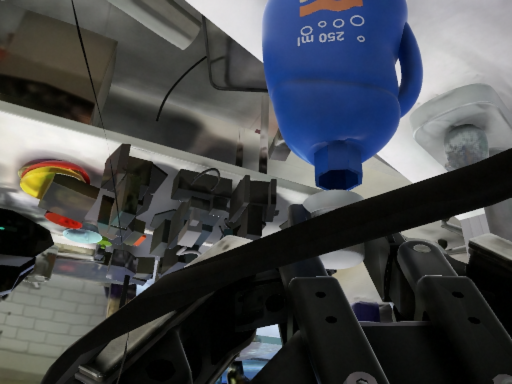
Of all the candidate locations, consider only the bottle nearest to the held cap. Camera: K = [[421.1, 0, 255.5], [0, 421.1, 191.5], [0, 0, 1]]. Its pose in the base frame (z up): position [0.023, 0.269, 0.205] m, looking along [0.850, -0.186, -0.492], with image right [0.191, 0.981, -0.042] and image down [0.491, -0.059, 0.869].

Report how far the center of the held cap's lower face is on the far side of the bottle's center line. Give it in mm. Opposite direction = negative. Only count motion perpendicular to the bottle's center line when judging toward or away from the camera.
1.9
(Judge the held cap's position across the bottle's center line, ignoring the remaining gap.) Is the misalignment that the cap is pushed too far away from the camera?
Yes
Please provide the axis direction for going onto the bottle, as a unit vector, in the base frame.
[0.00, 0.00, -1.00]
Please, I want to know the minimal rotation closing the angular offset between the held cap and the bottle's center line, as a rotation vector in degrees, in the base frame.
[2, 1, 0]
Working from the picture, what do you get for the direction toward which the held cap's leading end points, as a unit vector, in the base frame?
[0.01, -0.04, -1.00]
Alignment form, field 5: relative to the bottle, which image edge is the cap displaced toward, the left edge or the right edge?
Left edge
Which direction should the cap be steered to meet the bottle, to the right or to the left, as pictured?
It should be steered to the right.
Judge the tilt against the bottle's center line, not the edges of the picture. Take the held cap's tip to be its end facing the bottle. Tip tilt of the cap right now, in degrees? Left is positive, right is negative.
+2°
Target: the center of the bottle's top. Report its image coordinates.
(338, 180)
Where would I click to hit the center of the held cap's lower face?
(333, 204)
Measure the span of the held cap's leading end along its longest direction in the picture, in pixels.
64 px
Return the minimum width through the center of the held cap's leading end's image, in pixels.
31 px
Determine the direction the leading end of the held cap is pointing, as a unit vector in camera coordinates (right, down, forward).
[0.01, -0.86, 0.51]
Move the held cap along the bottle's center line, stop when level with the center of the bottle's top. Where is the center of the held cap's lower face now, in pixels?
(332, 183)
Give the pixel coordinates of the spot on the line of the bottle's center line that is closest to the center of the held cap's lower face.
(340, 202)
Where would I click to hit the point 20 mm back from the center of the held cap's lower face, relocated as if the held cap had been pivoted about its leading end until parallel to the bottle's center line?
(336, 252)
